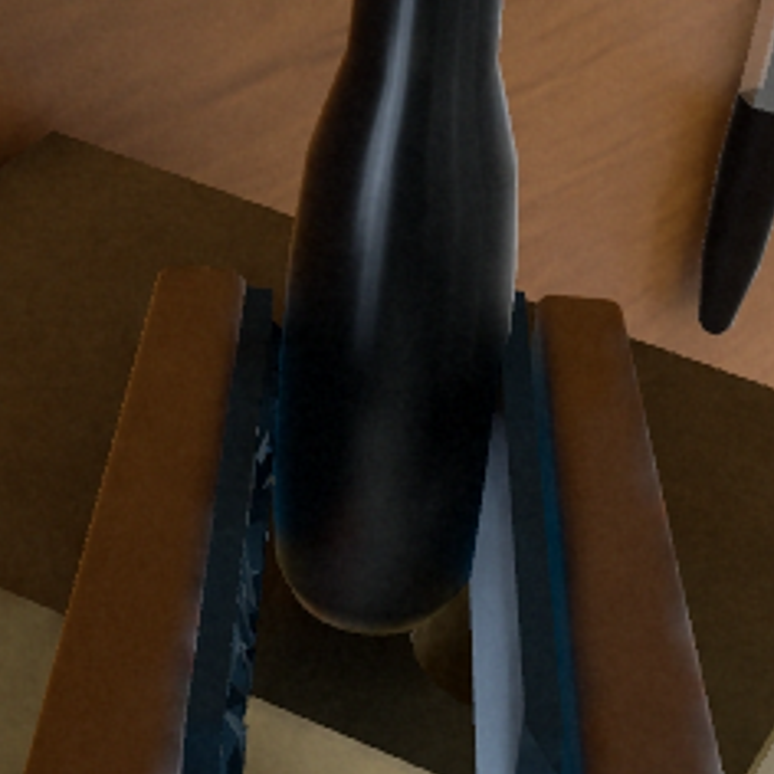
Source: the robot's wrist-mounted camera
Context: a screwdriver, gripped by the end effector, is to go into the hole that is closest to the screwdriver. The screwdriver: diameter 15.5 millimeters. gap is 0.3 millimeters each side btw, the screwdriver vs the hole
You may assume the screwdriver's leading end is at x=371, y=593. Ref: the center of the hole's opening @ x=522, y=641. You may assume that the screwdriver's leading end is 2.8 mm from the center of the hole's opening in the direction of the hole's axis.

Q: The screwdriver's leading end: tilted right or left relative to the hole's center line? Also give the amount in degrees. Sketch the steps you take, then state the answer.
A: Leading end at x=371, y=593
30 mm back along its center line: x=404, y=242
If it were straight, that would be at x=404, y=246
The difference has a component of 0.2 px right
At about 15.06 px/mm, that's 0.2 / 15.06 = 0.0 mm
Its tail end leans asin(0.0 / 30) = 0° that way
Answer: 0°
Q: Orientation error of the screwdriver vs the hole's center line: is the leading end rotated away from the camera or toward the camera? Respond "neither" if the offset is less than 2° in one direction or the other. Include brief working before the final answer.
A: If it were straight, the screwdriver would be seen about 50° from end-on
It's seen about 50° from end-on
Its tail end leans 50 - 50 = 0°
Answer: neither
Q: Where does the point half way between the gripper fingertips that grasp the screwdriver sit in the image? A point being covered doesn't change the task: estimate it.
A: x=381, y=405
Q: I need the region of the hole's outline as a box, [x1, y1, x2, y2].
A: [412, 569, 632, 719]
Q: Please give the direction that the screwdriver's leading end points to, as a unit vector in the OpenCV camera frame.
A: [-0.11, 0.86, 0.50]
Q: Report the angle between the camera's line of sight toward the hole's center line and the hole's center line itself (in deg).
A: 49°
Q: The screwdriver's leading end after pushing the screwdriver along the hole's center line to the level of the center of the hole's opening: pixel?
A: x=369, y=622
